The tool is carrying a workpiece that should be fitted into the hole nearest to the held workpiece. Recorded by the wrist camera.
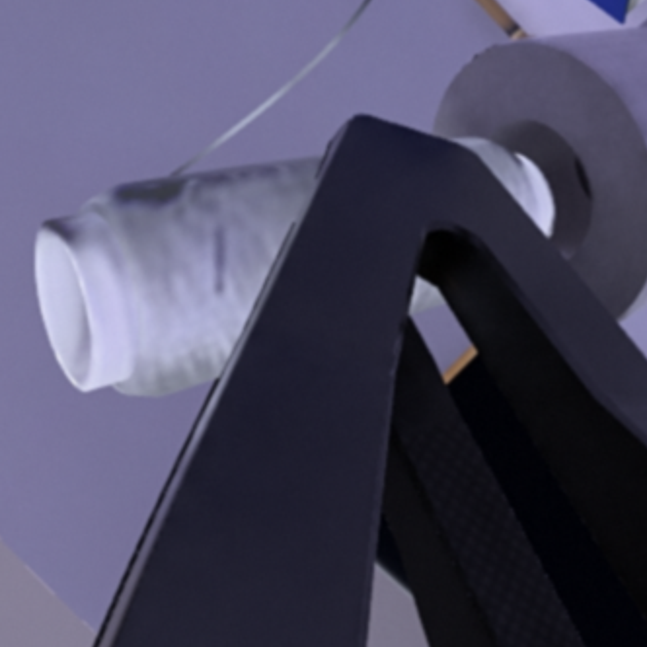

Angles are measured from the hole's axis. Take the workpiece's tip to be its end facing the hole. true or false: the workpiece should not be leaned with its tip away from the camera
true
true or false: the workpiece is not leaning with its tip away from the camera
false
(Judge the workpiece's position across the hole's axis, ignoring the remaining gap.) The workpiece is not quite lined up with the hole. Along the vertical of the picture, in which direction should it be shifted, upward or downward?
Upward
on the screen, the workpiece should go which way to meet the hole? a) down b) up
b
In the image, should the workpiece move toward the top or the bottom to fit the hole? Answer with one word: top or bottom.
top
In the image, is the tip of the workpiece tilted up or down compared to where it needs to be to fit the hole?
down
